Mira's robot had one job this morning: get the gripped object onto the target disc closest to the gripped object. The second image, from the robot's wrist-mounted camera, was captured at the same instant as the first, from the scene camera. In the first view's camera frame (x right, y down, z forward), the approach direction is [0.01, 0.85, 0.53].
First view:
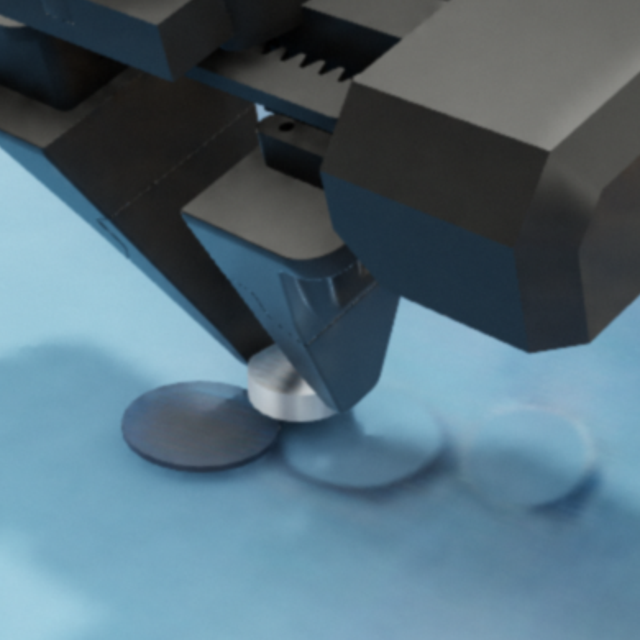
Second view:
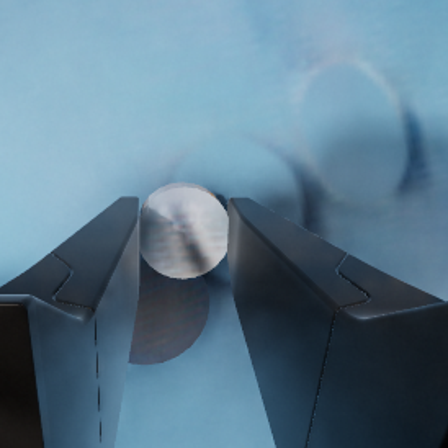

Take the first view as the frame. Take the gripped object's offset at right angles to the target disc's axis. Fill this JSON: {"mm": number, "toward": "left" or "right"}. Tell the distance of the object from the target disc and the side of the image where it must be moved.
{"mm": 18.9, "toward": "left"}
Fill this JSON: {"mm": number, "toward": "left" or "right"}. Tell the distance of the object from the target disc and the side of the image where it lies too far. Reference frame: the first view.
{"mm": 18.9, "toward": "right"}
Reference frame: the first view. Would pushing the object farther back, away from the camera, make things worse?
Yes
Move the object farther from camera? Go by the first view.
No
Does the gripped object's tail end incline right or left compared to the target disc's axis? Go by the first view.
Left
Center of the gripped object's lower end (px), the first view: (300, 392)
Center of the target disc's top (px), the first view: (200, 421)
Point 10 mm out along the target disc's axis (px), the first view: (200, 376)
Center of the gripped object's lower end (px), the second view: (181, 226)
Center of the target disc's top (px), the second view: (145, 304)
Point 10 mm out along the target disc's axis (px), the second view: (146, 321)
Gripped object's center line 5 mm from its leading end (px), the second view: (183, 232)
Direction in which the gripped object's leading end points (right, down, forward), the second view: [-0.02, -0.23, 0.97]
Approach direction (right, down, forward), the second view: [-0.03, -0.18, 0.98]
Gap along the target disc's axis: 2.1 mm
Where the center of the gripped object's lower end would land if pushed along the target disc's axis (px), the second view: (180, 224)
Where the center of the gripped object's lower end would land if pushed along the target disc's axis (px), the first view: (299, 401)
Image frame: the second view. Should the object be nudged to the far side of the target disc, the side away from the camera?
Yes
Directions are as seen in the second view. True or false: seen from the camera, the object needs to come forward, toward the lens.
False
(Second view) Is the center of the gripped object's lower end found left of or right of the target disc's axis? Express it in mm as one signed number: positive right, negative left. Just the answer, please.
+11.2
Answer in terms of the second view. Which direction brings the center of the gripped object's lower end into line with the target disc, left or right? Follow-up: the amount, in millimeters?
Left, 11.2 mm
